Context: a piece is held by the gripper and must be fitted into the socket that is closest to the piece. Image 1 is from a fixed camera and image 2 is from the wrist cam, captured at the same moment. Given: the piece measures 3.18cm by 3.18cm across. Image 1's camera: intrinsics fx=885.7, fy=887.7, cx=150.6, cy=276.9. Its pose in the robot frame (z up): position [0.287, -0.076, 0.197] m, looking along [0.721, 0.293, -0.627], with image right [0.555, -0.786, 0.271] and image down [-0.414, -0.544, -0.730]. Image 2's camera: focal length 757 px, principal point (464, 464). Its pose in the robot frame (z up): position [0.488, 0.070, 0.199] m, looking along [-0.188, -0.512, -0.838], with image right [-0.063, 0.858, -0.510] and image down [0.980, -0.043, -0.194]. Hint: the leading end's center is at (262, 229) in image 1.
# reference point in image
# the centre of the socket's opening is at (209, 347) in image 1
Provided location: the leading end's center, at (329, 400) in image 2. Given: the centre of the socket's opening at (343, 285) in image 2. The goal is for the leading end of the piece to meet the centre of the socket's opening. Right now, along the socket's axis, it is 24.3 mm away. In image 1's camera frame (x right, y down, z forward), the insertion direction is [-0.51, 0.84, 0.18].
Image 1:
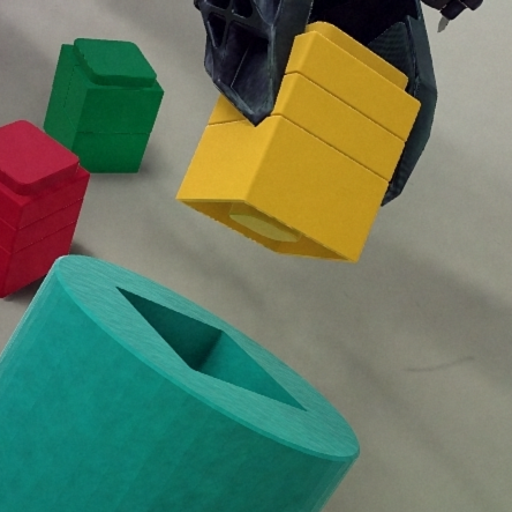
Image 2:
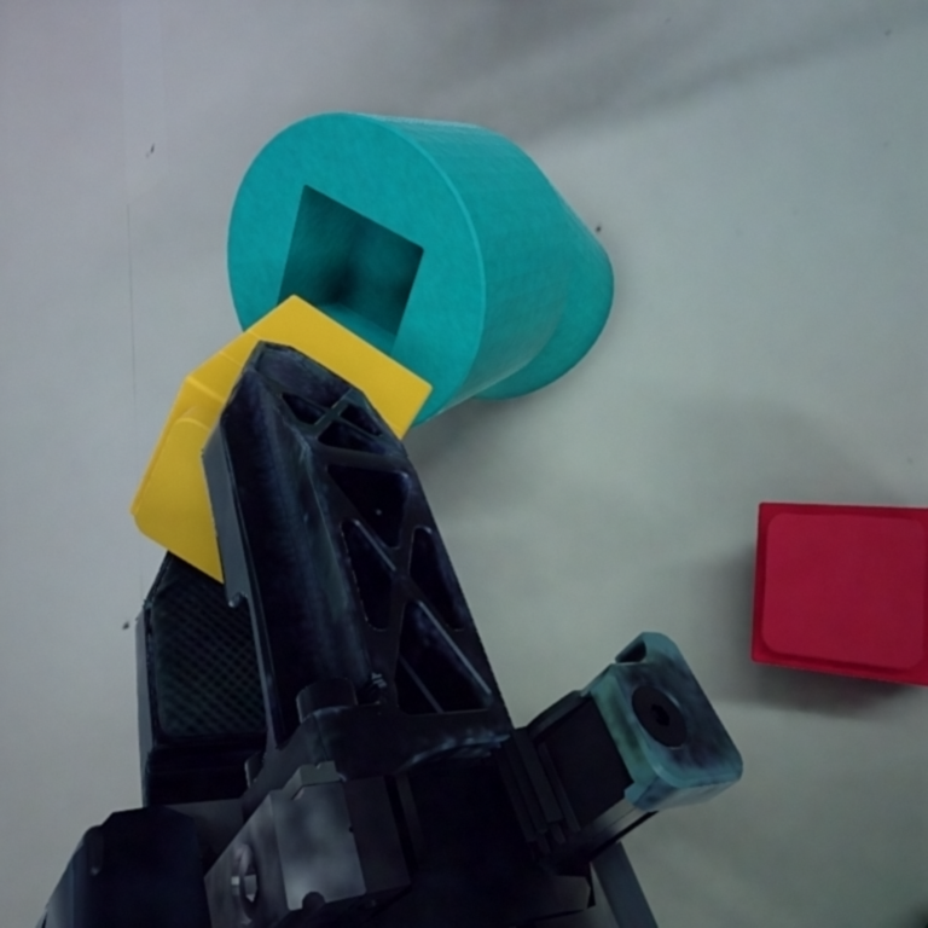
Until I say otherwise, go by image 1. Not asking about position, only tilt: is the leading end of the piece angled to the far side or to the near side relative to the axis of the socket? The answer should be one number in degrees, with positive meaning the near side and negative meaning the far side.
14.8
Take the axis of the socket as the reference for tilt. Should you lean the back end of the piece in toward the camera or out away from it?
toward
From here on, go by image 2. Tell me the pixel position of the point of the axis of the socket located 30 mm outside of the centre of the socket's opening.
(250, 306)
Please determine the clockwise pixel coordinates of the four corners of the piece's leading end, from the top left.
(292, 293), (433, 387), (361, 494), (234, 412)
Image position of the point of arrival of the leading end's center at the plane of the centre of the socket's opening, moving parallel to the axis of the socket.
(395, 373)
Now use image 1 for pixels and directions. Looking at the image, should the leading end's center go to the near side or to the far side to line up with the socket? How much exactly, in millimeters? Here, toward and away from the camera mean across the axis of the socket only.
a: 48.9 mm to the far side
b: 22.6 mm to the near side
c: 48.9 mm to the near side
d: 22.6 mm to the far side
b
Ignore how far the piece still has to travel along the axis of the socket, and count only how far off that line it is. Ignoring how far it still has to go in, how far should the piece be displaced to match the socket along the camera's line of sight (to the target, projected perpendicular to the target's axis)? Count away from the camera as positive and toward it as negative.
-22.6 mm
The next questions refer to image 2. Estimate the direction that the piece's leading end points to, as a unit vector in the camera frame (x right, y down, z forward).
[0.22, -0.50, 0.84]
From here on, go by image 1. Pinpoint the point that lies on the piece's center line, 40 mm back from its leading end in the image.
(329, 69)
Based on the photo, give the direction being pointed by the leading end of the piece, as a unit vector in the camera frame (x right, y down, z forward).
[-0.39, 0.91, -0.09]
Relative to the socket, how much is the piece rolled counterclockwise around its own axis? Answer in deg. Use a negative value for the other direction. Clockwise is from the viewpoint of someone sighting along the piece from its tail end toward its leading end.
-12.8
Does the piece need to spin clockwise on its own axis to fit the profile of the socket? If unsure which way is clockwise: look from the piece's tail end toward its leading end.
no
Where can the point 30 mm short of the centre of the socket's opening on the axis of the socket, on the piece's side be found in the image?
(289, 221)
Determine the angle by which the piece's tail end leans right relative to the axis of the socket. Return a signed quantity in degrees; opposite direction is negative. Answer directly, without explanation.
-9.5
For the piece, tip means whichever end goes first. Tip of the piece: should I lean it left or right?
Left.
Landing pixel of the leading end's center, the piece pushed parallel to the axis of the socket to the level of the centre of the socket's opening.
(205, 320)
